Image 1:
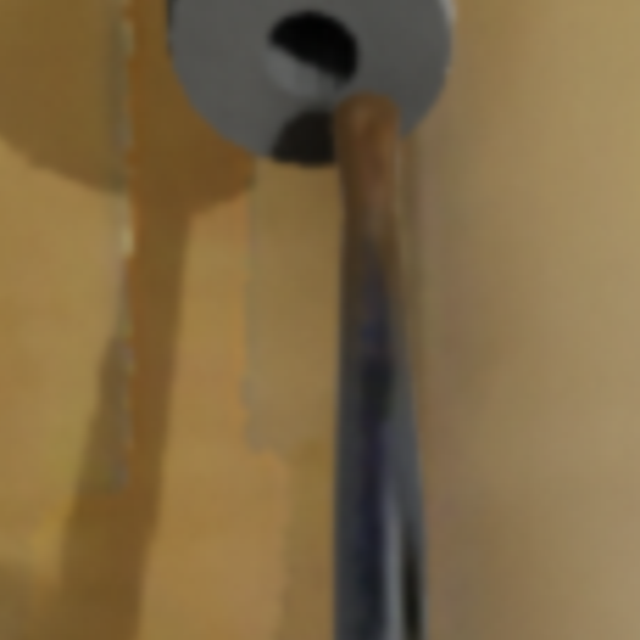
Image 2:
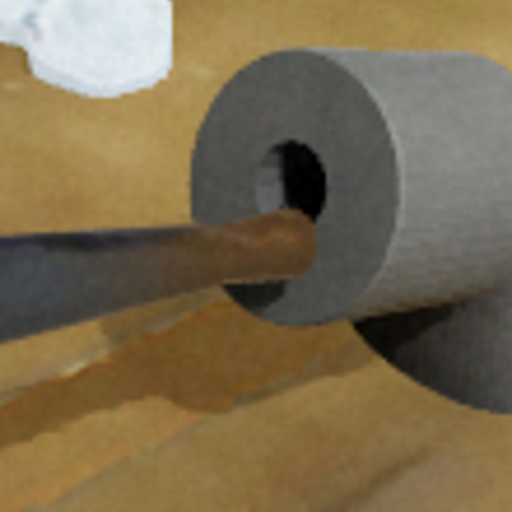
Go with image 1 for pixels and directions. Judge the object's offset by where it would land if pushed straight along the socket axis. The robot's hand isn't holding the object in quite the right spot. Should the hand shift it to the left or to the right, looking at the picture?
It should shift it to the left.

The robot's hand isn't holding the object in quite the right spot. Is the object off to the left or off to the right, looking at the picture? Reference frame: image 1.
It's off to the right.

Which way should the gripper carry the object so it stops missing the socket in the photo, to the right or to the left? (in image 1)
It should carry it to the left.

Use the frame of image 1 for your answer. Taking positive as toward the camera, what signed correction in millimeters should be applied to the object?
+2.2 mm

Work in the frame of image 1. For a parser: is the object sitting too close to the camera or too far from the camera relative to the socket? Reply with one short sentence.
It is too far from the camera.
